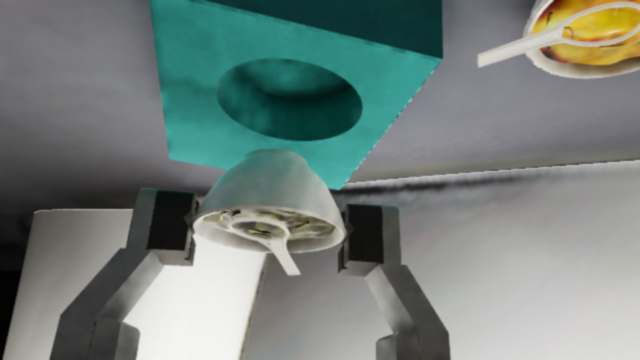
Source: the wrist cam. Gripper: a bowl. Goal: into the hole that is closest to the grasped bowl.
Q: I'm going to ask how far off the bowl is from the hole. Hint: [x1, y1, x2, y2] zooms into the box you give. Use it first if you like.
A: [150, 40, 440, 330]
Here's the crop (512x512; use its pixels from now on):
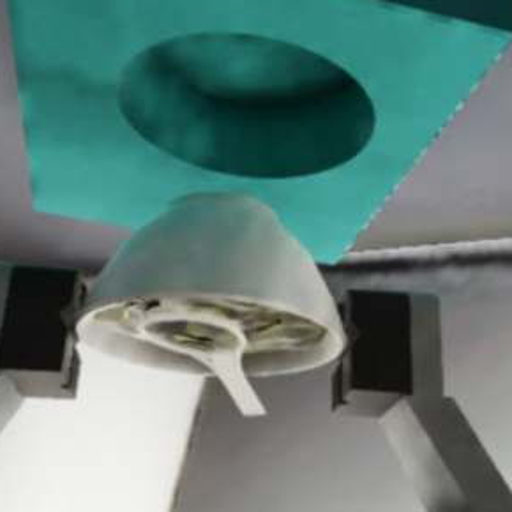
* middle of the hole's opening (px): [246, 115]
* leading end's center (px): [221, 218]
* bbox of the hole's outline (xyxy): [116, 32, 374, 178]
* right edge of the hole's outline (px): [372, 135]
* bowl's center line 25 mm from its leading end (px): [209, 362]
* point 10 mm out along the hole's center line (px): [238, 169]
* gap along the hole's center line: 14.2 mm
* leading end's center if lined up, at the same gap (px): [235, 192]
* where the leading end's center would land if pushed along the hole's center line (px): [231, 145]
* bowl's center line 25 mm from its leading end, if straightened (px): [200, 361]
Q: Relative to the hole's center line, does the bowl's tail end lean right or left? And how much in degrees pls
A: right, 3.4°
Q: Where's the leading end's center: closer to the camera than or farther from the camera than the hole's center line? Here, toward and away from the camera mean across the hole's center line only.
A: farther
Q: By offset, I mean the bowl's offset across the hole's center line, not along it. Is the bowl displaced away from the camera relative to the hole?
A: Yes
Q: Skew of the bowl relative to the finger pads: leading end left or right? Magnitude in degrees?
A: right, 0.1°
